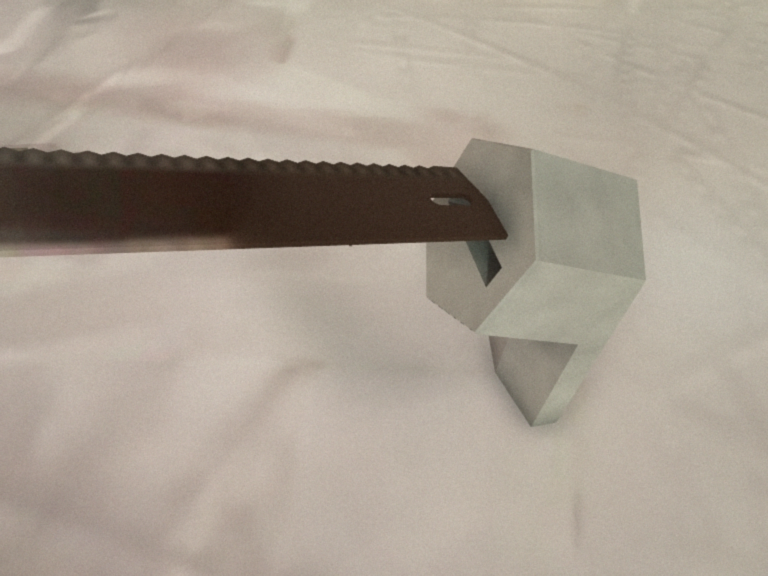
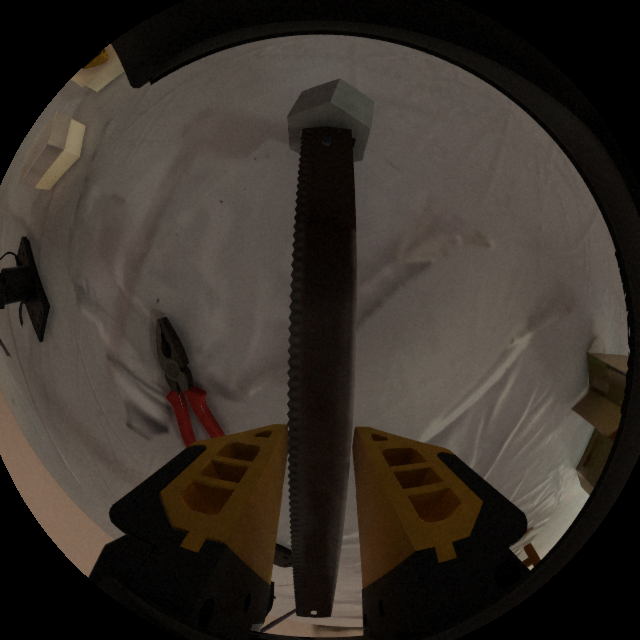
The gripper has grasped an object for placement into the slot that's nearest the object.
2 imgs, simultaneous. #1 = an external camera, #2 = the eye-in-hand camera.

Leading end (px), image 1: (486, 201)
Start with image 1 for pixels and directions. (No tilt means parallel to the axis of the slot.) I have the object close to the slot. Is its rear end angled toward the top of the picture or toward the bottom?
Bottom
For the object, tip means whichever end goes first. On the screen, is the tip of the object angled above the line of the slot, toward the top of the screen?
Yes
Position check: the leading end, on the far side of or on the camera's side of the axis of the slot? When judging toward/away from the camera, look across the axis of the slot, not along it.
Camera's side
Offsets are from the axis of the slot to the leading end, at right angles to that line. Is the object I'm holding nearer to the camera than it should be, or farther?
It's nearer than it should be.
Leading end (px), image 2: (327, 127)
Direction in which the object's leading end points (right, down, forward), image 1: [0.87, -0.07, 0.49]
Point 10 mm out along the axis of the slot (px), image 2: (323, 148)
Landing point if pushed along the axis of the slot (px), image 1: (491, 203)
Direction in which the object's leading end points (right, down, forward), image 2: [0.03, -1.00, 0.07]
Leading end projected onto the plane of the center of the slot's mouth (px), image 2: (327, 125)
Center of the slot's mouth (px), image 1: (472, 231)
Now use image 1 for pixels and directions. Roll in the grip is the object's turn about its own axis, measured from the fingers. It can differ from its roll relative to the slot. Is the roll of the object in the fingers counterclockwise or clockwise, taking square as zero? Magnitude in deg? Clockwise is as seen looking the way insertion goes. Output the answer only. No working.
0°
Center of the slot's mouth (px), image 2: (327, 138)
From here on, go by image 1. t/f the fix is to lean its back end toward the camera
false
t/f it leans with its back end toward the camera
true
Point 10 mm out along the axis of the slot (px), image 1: (439, 225)
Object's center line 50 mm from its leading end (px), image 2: (325, 199)
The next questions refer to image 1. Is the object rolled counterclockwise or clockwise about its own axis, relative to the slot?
Counterclockwise
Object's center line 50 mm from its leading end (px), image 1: (289, 200)
